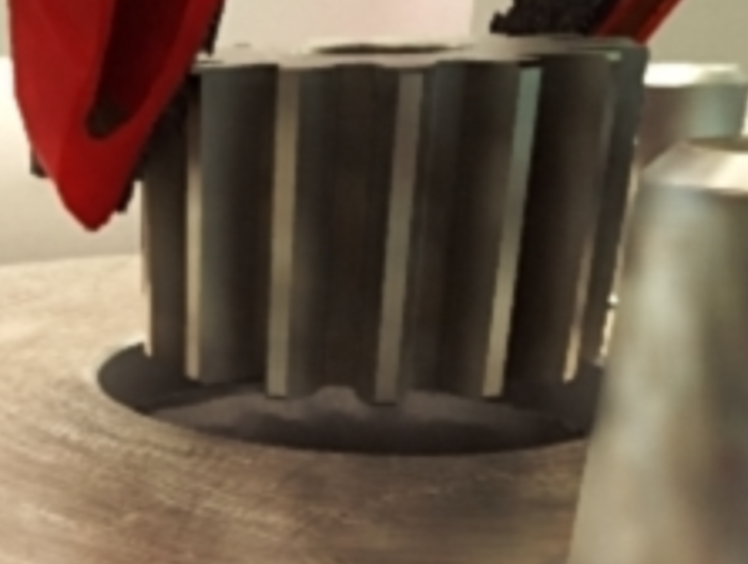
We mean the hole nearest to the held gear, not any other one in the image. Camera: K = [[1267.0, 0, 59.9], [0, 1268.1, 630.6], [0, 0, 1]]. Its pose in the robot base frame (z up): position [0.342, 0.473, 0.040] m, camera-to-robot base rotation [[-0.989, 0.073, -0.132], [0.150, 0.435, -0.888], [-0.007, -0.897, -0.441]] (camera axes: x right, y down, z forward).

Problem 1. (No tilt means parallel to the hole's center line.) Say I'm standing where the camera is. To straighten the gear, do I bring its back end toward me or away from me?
Away
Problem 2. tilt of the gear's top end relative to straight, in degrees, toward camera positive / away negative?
+1.8°
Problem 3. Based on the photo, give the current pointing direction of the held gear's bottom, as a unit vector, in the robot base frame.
[-0.04, -0.02, -1.00]
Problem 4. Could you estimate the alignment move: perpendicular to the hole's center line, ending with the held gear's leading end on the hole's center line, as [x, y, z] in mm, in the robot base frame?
[0.3, -0.1, 0.0]
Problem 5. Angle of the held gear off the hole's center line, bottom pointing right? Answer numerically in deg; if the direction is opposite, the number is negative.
1.5
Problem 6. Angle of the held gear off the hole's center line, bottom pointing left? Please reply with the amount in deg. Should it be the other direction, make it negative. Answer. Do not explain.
-1.5
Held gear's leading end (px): (363, 339)
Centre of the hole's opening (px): (356, 372)
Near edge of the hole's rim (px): (348, 453)
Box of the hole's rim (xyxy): [97, 315, 637, 454]
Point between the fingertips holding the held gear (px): (330, 177)
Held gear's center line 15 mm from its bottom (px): (375, 174)
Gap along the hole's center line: 3.2 mm
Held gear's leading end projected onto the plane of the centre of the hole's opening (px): (360, 372)
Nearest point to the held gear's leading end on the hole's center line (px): (360, 339)
